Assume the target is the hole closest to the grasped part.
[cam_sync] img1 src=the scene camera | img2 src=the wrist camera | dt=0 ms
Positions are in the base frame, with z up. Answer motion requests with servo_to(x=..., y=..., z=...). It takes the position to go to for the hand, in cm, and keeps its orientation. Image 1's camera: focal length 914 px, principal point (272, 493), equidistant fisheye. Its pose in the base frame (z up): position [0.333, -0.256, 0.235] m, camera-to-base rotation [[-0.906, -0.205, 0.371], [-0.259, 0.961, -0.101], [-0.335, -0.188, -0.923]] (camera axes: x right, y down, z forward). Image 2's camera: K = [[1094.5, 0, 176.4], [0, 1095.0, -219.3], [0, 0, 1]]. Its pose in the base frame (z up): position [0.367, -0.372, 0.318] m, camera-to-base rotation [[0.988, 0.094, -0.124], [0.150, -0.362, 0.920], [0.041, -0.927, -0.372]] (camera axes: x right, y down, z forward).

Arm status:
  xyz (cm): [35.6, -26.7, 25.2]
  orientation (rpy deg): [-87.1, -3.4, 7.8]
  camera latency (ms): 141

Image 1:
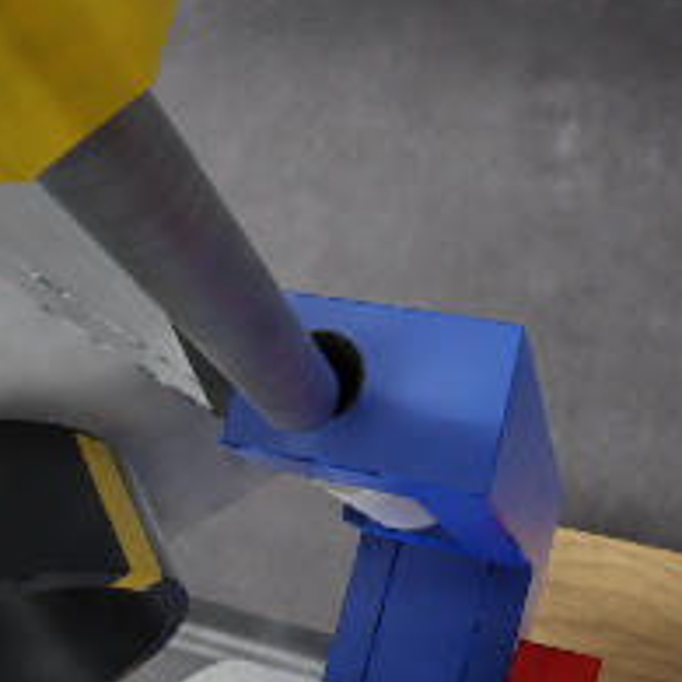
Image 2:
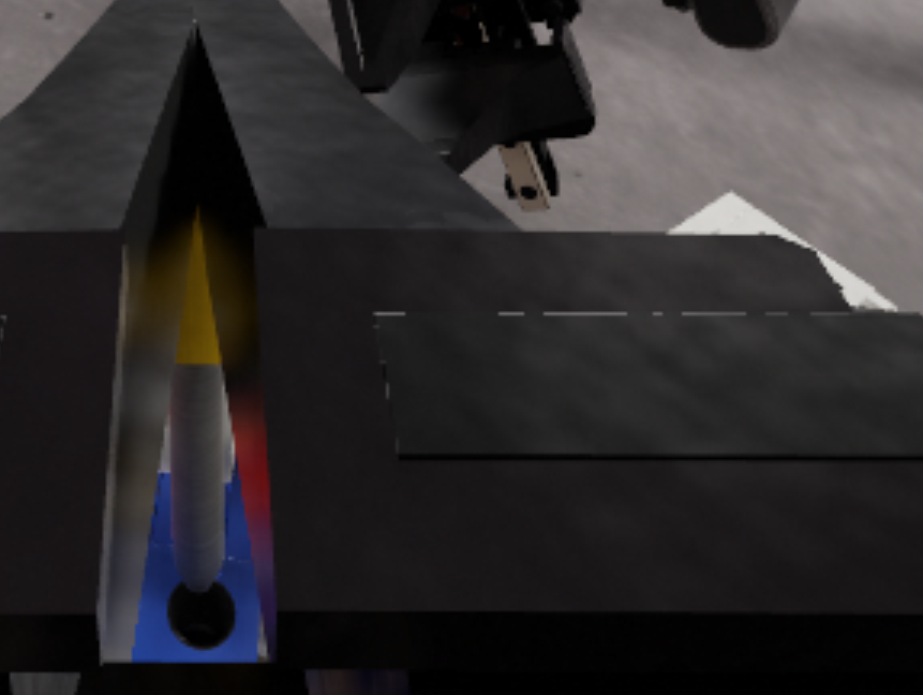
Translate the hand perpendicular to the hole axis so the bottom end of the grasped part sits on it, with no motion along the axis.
servo_to(x=35.7, y=-27.1, z=25.2)
